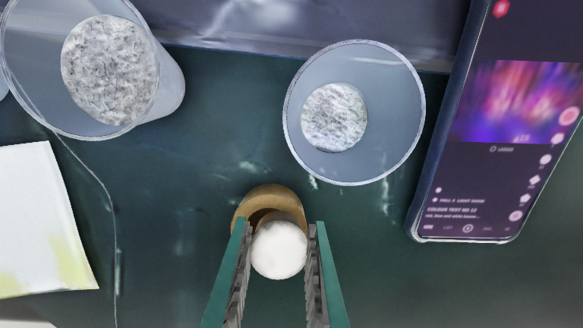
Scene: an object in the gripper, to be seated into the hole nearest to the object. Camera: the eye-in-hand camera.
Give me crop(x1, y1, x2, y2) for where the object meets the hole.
crop(240, 180, 350, 290)
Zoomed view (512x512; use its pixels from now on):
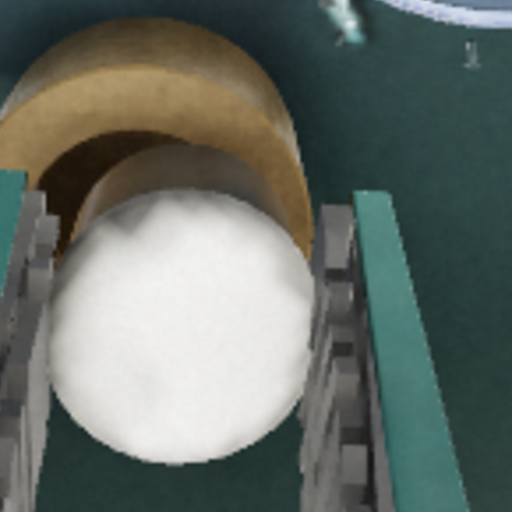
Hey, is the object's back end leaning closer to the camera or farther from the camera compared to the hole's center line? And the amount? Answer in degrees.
4° closer
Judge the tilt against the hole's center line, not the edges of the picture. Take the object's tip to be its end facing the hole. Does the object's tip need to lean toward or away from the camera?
It needs to lean toward the camera.
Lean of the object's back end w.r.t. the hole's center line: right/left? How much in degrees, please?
1° right
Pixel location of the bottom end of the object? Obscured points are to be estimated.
x=182, y=247
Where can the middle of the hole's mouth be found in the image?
x=135, y=237
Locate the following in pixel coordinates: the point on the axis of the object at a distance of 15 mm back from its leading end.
x=182, y=302
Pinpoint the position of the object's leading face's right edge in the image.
x=291, y=255
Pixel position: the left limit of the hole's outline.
x=20, y=228
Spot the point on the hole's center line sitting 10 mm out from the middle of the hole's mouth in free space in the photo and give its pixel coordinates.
x=129, y=276
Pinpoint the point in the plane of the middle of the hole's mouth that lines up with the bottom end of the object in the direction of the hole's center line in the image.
x=183, y=235
